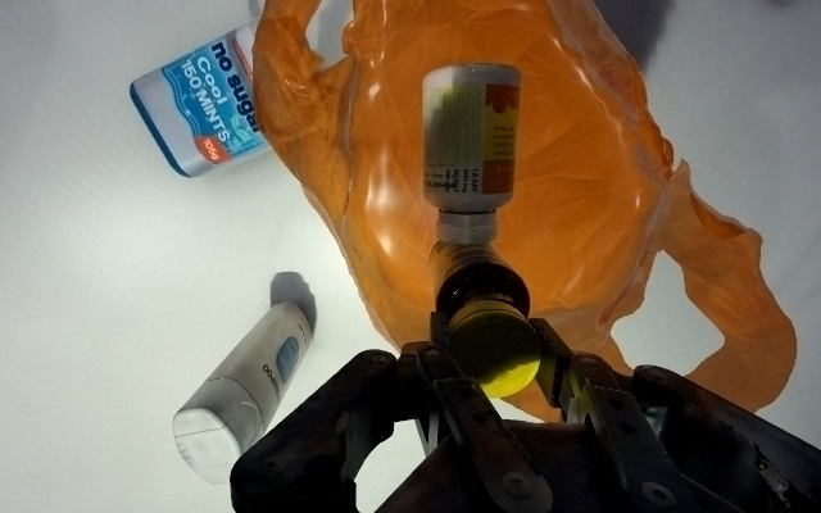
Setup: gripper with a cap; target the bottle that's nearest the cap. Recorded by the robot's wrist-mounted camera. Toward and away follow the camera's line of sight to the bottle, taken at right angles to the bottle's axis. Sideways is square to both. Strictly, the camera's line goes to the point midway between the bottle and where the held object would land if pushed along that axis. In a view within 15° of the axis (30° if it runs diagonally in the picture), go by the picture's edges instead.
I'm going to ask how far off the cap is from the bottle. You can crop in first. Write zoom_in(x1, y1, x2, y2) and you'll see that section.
zoom_in(380, 270, 540, 430)
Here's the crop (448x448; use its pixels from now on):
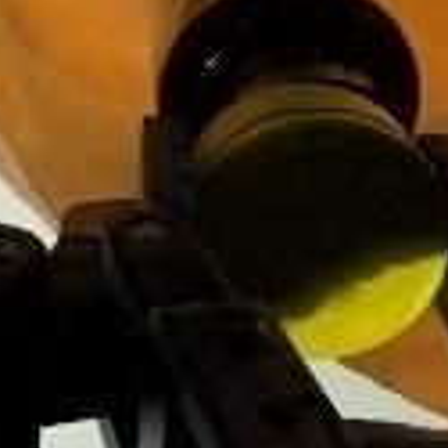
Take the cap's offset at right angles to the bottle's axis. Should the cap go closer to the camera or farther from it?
Closer
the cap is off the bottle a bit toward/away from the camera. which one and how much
away, 1.5 mm
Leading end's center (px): (300, 198)
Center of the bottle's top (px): (317, 169)
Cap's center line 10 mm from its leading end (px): (312, 231)
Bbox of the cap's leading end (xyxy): [178, 84, 424, 306]
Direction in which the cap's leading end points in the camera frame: [0.03, -0.25, 0.97]
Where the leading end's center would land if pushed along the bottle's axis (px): (295, 186)
